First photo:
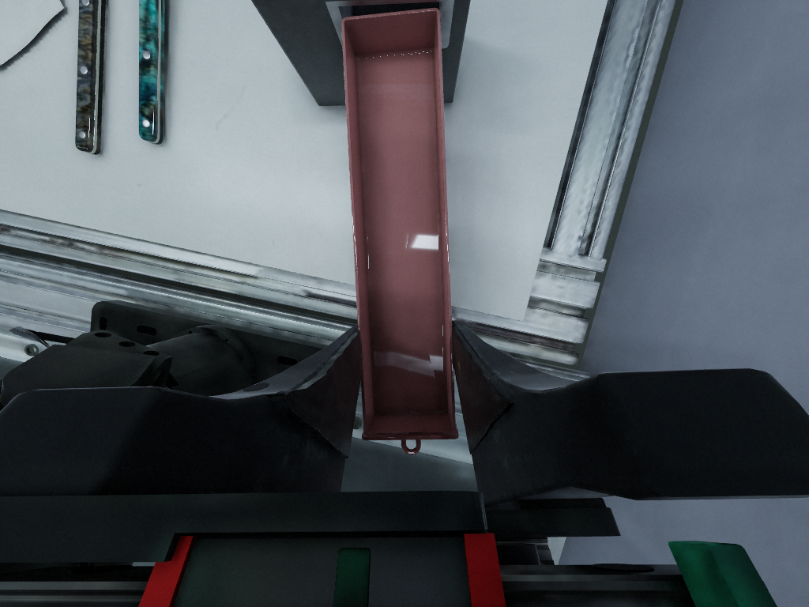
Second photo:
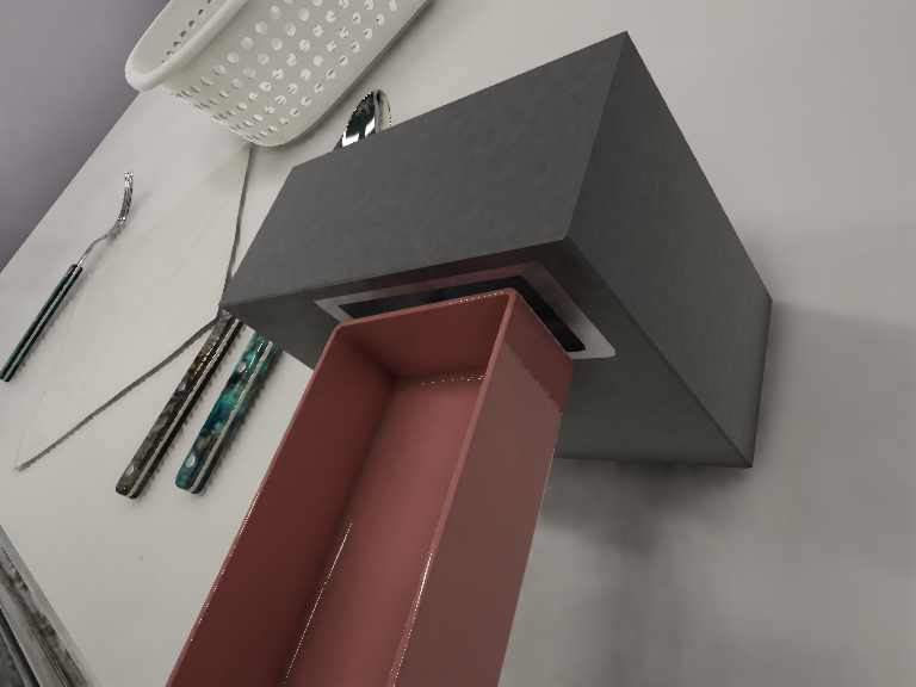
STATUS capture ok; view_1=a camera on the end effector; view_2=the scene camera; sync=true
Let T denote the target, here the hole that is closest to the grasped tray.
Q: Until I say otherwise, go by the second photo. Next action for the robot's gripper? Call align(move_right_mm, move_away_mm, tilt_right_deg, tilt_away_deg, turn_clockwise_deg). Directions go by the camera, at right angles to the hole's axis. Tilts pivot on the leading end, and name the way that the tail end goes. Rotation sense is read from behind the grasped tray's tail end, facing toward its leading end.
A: align(0.0, -0.2, 0, 5, -1)
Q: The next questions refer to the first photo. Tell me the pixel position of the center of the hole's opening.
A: [392, 27]
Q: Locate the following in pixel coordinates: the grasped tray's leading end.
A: [392, 33]
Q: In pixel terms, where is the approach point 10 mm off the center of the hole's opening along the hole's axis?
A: [392, 49]
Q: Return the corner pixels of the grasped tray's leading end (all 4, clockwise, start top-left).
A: [341, 16], [439, 6], [436, 48], [352, 56]
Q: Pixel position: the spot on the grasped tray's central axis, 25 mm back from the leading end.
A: [394, 85]
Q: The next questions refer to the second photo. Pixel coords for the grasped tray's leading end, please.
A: [451, 339]
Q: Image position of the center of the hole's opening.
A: [455, 326]
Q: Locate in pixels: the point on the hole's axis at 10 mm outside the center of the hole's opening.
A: [440, 370]
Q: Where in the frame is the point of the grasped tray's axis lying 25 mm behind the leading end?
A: [410, 452]
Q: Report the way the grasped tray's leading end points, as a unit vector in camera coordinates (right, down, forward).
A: [0.29, -0.81, 0.51]
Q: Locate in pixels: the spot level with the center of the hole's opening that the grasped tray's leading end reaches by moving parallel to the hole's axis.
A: [455, 327]
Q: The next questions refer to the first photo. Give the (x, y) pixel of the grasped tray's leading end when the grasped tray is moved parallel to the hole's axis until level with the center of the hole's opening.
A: [392, 27]
